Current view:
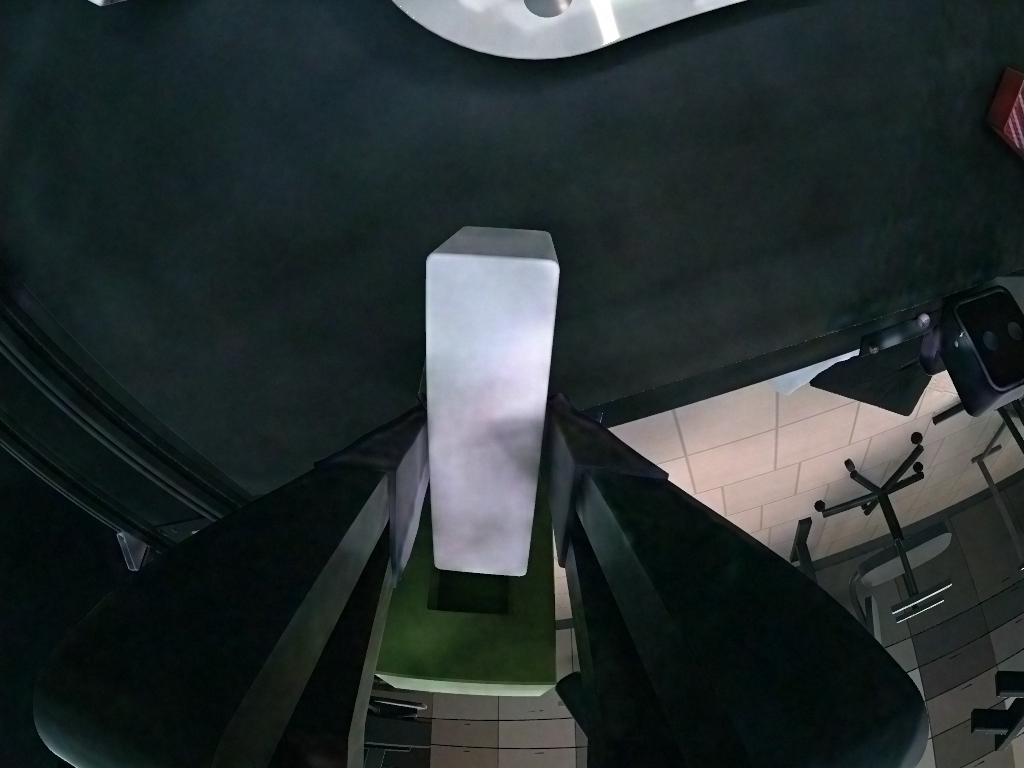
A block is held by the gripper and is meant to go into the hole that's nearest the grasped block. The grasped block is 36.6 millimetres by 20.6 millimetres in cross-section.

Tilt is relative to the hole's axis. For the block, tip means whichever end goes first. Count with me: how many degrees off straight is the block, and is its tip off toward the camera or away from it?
21 degrees, toward the camera.
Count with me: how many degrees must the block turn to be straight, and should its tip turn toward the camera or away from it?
21 degrees, away from the camera.
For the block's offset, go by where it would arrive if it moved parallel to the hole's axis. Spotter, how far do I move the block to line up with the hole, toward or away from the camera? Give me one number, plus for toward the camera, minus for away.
+3.4 mm
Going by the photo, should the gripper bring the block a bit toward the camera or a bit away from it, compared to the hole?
A bit toward the camera, 3.4 mm.
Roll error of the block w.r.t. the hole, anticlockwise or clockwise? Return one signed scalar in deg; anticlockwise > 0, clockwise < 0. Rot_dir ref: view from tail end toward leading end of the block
-3
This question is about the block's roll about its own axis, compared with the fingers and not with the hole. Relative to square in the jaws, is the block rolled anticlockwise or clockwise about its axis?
clockwise
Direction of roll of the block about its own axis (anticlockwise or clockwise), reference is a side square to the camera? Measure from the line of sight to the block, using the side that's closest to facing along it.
clockwise
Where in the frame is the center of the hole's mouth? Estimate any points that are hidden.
(474, 545)
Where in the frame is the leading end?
(486, 520)
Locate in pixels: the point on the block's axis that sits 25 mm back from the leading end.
(490, 437)
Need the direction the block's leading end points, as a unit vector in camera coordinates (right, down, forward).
[-0.06, 0.90, 0.43]
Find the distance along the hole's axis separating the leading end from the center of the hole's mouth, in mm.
8.4
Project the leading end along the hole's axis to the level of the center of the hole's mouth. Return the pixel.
(486, 534)
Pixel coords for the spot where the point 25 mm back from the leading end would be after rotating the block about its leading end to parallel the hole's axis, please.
(489, 467)
